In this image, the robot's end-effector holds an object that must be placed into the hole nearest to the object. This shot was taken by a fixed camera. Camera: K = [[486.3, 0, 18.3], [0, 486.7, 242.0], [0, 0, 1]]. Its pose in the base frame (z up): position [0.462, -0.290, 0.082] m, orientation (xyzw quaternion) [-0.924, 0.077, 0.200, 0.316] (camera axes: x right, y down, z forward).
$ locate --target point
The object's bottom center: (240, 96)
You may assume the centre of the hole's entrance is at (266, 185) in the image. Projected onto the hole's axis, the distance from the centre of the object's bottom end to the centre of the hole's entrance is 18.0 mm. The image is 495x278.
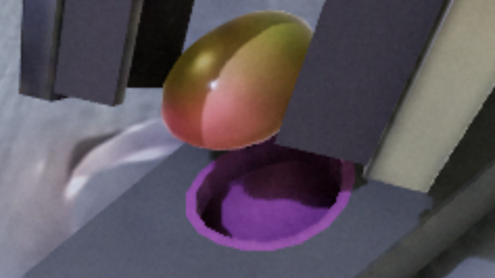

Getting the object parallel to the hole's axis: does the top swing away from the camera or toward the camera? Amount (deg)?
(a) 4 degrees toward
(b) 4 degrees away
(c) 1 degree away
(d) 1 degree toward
b
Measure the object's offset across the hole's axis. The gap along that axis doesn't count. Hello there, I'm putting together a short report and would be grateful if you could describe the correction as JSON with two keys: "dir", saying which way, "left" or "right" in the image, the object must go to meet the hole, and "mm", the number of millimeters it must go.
{"dir": "right", "mm": 2.2}
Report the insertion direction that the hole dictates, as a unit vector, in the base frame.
[0.00, 0.00, -1.00]
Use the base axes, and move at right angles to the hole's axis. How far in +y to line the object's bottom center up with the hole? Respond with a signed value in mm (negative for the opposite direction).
-1.1
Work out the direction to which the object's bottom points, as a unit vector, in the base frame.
[0.03, 0.06, -1.00]
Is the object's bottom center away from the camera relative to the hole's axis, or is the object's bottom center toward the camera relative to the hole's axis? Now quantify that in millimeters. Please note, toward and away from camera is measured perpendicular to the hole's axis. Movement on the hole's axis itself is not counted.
Away, 0.6 mm
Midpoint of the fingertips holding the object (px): (218, 94)
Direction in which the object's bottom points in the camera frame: [0.44, 0.50, 0.74]
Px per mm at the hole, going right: 7.2
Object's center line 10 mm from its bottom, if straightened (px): (233, 31)
